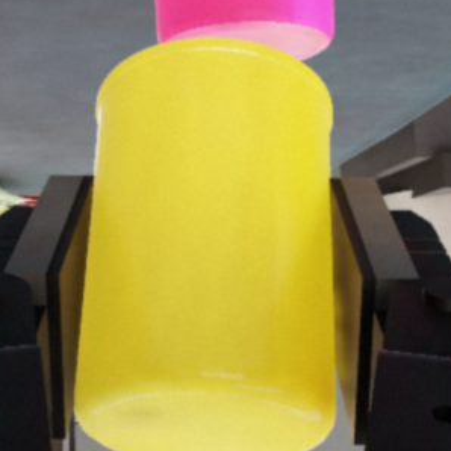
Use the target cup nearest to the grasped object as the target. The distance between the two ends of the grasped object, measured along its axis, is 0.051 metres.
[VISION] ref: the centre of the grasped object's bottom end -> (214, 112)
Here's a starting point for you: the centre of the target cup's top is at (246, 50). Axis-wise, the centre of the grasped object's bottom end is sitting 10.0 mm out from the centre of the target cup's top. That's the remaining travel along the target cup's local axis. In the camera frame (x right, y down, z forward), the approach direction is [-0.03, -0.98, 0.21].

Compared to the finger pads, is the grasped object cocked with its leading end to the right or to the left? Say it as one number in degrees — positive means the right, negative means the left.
1

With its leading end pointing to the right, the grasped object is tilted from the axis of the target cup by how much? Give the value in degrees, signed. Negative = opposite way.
3

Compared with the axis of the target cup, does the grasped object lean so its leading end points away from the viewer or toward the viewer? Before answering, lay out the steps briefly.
If it were straight, the grasped object would be seen about 78° from end-on
It's seen about 54° from end-on
Its tail end leans 78 - 54 = 24° toward the viewer, so its leading end points away from the viewer
Final answer: away

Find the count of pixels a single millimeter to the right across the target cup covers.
6.2

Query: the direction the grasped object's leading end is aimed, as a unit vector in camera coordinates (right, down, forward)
[0.05, -0.81, 0.59]

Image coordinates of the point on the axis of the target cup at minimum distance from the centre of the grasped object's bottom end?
(248, 111)

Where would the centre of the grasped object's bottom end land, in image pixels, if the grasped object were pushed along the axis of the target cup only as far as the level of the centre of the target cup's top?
(212, 51)
